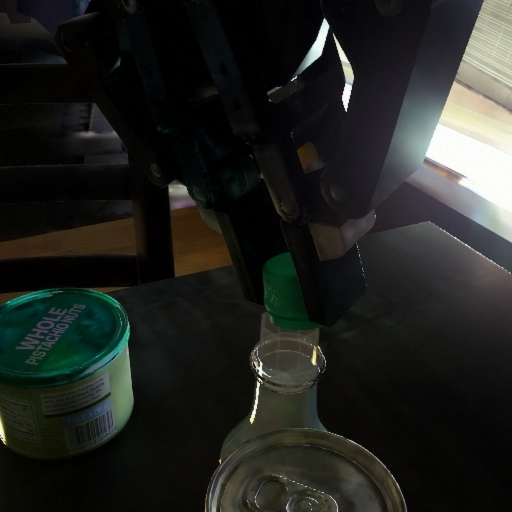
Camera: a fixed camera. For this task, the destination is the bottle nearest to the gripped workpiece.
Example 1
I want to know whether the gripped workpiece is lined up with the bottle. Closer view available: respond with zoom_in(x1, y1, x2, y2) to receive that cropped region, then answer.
zoom_in(240, 240, 400, 400)
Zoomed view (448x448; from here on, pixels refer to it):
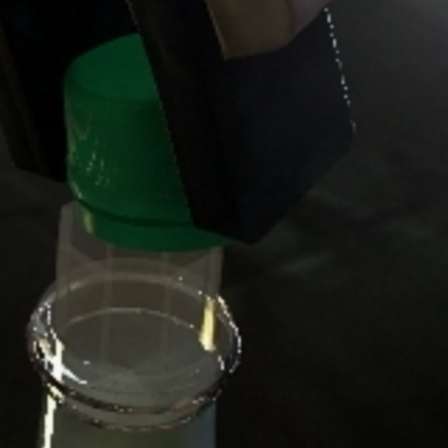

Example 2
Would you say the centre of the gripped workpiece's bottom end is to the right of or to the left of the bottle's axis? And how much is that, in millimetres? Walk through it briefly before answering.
Lower end at (181, 204), bottle at (140, 231)
Gap along the axis ≈ 4.4 mm
Pushed straight on, it lands at (178, 234)
Its miss has a component of 38.3 px to the right
Scale that way ≈ 8.31 px/mm
Offset = 38.3 / 8.31 = 4.6 mm
Answer: right, 4.6 mm

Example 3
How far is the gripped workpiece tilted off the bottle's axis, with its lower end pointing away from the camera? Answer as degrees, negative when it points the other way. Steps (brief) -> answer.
Lower end at (181, 204)
10 mm back along its center line: (175, 127)
If it were straight, that would be at (187, 134)
The difference has a component of 7.4 px further from the camera
At about 4.65 px/mm, that's 7.4 / 4.65 = 1.6 mm
Its top leans asin(1.6 / 10) = 9° that way, so its lower end points nearer to the camera
Answer: -9

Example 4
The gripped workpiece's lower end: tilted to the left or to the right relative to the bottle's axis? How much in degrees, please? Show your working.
Lower end at (181, 204)
10 mm back along its center line: (175, 127)
If it were straight, that would be at (187, 134)
The difference has a component of 12.2 px to the left
At about 8.59 px/mm, that's 12.2 / 8.59 = 1.4 mm
Its top leans asin(1.4 / 10) = 8° that way, so its lower end points to the right
Answer: right, 8°
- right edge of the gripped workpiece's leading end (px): (287, 199)
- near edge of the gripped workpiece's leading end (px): (176, 253)
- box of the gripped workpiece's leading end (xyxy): [76, 160, 286, 253]
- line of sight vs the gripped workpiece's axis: 64°
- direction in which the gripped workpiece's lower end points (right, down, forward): [0.10, 0.93, 0.34]
